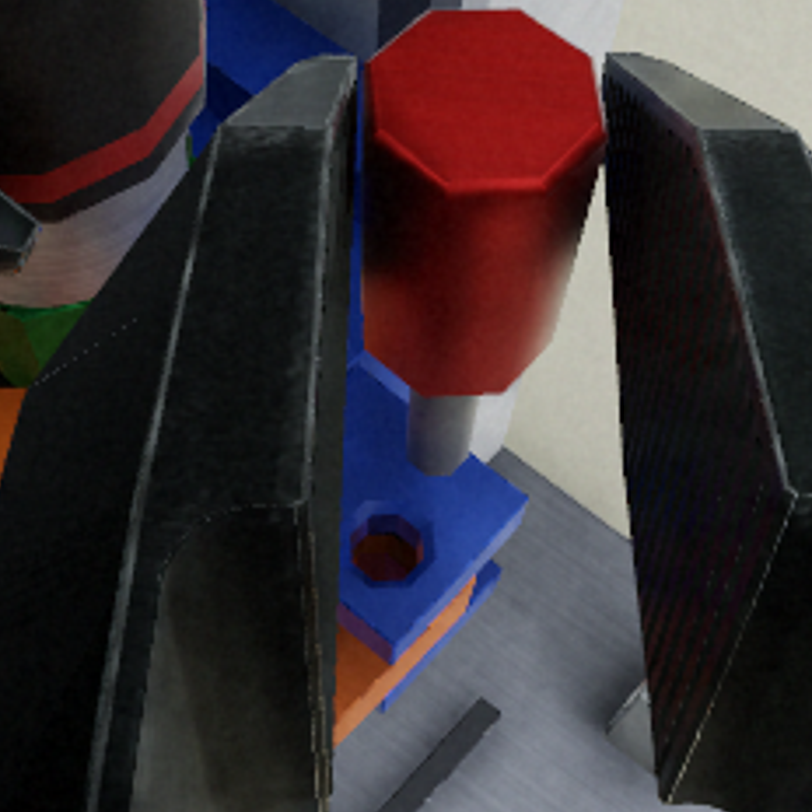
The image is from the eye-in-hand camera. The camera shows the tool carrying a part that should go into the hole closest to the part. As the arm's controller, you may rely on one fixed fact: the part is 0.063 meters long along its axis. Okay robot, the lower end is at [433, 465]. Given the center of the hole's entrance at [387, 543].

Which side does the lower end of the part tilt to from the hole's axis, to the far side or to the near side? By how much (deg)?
Far side, 3°
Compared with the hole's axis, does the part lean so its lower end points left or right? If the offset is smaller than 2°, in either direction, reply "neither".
neither
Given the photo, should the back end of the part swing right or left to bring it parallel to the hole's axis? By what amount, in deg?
Right, 1°
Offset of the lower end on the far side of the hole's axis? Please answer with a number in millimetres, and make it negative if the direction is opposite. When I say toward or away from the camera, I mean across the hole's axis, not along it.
7.7
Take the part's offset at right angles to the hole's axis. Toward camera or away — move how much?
7.7 mm toward the camera.
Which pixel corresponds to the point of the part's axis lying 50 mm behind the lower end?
[470, 203]
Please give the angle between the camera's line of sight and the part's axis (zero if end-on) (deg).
22°
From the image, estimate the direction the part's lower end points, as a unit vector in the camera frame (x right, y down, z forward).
[-0.01, 0.59, 0.81]
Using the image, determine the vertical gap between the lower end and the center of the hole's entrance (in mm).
4.5 mm
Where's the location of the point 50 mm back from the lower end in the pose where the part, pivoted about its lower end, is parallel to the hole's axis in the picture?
[487, 179]
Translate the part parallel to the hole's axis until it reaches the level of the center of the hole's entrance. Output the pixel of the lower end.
[430, 482]
